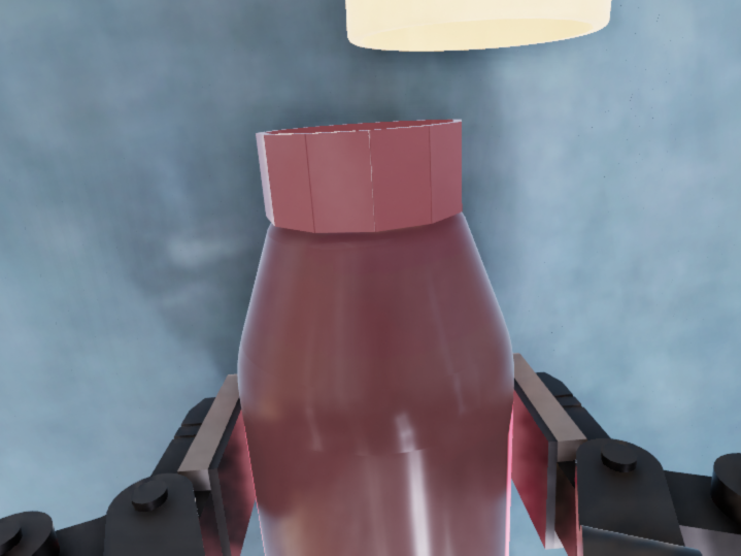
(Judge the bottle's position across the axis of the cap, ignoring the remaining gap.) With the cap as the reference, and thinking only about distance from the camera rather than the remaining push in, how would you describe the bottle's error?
Closer to the camera than the target
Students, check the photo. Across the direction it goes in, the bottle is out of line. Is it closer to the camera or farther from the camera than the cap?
Closer
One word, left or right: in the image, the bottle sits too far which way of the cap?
left
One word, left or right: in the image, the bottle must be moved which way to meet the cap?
right
